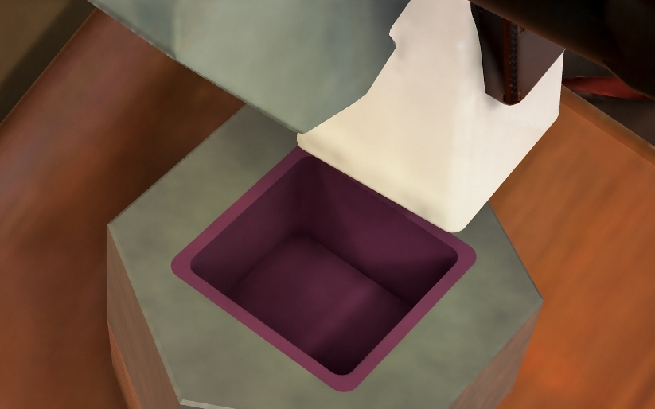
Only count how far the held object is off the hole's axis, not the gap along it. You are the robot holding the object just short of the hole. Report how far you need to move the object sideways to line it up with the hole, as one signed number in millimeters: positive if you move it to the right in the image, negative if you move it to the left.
-13.5 mm
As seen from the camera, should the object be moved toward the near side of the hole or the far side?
near
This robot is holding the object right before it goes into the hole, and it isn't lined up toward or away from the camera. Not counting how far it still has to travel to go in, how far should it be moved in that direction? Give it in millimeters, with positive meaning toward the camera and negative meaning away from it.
+13.6 mm
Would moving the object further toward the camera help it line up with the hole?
Yes
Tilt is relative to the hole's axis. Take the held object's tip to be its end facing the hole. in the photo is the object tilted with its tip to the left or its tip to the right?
right
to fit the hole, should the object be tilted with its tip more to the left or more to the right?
left
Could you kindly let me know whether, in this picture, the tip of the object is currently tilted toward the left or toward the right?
The tip is tilted toward the right.
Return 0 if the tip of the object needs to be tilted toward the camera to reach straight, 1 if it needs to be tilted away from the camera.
0
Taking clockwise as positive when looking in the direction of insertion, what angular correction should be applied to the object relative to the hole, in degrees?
2°
